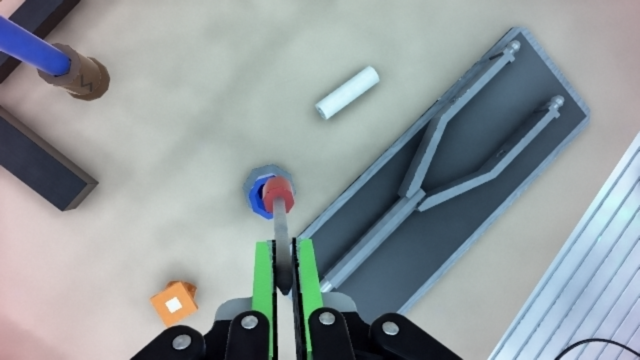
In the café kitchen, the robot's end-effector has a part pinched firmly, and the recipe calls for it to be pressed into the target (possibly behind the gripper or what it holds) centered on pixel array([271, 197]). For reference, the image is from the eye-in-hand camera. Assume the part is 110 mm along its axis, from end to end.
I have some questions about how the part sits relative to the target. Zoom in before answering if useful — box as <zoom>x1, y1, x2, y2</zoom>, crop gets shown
<zoom>210, 140, 310, 240</zoom>
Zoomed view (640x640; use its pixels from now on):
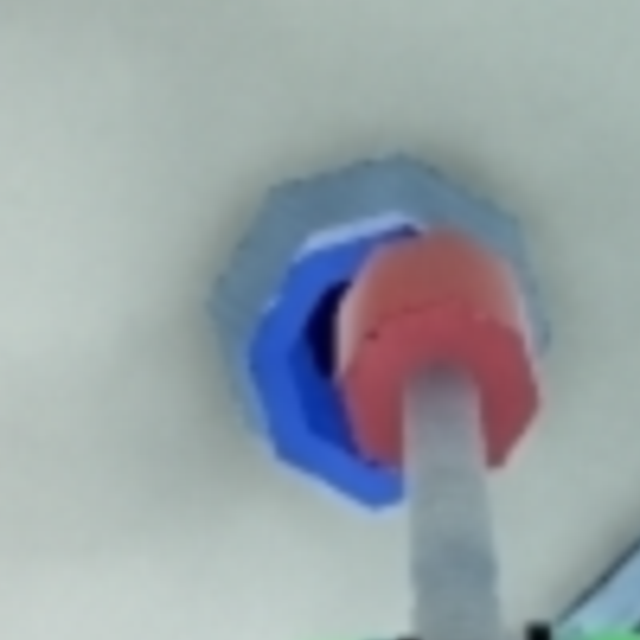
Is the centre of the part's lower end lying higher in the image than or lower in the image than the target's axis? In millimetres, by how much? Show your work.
Leading end at (434, 316), target at (391, 367)
Gap along the axis ≈ 22.6 mm
Pushed straight in, it lands at (426, 303)
Its miss has a component of 63.8 px toward the top of the picture
Scale that way ≈ 8.9 px/mm
Offset = 63.8 / 8.9 = 7.2 mm
Answer: Higher, 7.2 mm
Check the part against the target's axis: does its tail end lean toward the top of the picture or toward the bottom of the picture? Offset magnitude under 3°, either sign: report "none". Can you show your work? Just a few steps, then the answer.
Leading end at (434, 316)
50 mm back along its center line: (450, 530)
If it were straight, that would be at (457, 354)
The difference has a component of 178.8 px toward the bottom of the picture
At about 12.13 px/mm, that's 178.8 / 12.13 = 14.7 mm
Its tail end leans asin(14.7 / 50) = 17° that way, so its leading end points toward the top of the picture
Answer: Down
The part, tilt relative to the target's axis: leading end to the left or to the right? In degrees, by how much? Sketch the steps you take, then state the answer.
Leading end at (434, 316)
50 mm back along its center line: (450, 530)
If it were straight, that would be at (457, 354)
The difference has a component of 6.5 px to the left
At about 12.23 px/mm, that's 6.5 / 12.23 = 0.5 mm
Its tail end leans asin(0.5 / 50) = 1° that way, so its leading end points to the right
Answer: Right, 1°
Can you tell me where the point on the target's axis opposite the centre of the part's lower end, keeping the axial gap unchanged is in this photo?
(396, 386)
